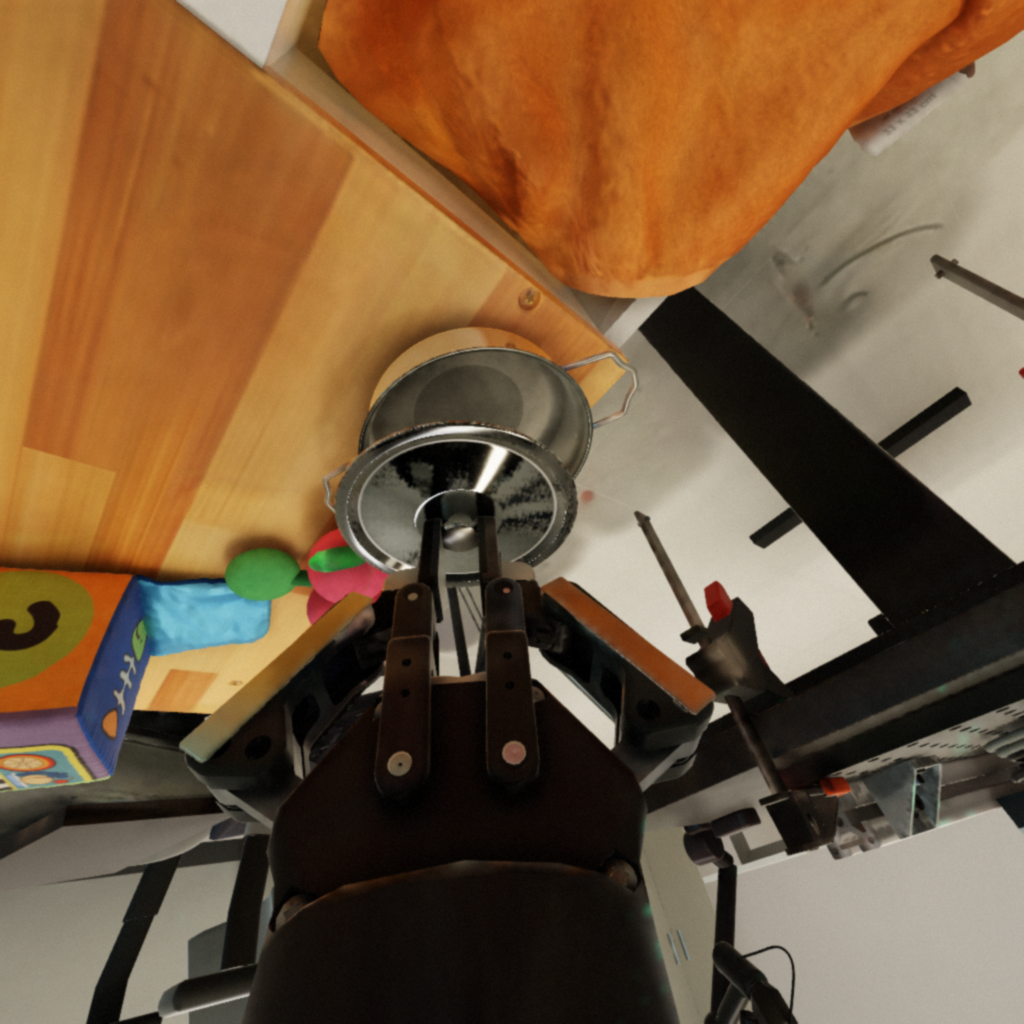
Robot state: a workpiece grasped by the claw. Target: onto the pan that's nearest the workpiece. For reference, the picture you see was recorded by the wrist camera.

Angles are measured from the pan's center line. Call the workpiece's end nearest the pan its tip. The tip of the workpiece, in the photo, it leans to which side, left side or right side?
right
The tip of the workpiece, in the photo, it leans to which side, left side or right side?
right
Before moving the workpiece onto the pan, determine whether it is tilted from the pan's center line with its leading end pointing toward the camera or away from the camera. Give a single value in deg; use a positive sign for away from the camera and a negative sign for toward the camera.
1
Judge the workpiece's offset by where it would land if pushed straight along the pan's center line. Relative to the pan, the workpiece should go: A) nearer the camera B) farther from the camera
A
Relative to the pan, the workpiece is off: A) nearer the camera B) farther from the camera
B
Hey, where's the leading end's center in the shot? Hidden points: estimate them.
x=459, y=515
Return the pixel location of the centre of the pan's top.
x=480, y=456
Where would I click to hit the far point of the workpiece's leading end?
x=477, y=581
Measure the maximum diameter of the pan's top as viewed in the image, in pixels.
237
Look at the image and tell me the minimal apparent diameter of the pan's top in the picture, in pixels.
182
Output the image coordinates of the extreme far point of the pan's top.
x=495, y=529
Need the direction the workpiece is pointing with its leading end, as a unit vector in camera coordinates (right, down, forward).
[-0.09, -0.73, 0.68]
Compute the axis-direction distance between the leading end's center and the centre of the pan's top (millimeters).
17.9
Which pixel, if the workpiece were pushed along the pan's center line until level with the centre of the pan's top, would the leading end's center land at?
x=453, y=485
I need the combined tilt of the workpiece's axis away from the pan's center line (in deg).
7
